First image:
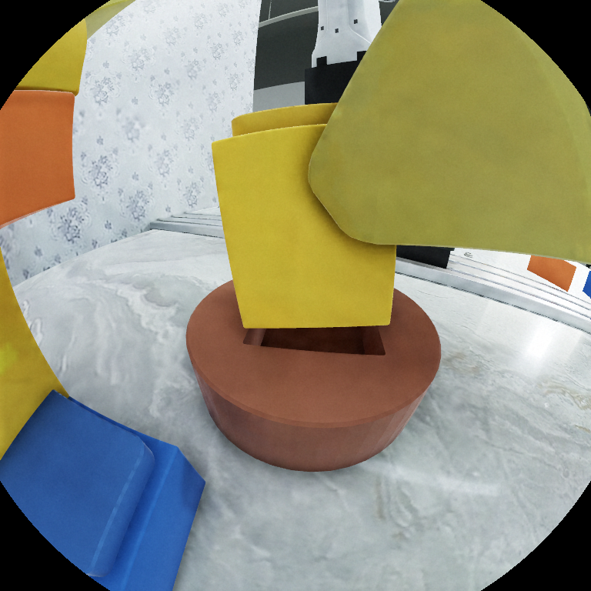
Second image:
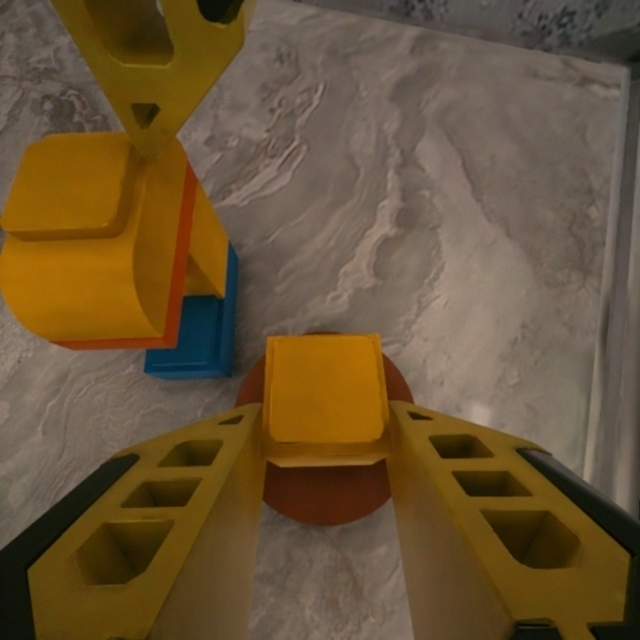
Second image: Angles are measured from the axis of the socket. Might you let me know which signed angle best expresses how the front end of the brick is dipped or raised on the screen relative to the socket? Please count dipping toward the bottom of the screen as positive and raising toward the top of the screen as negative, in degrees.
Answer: +7.4°
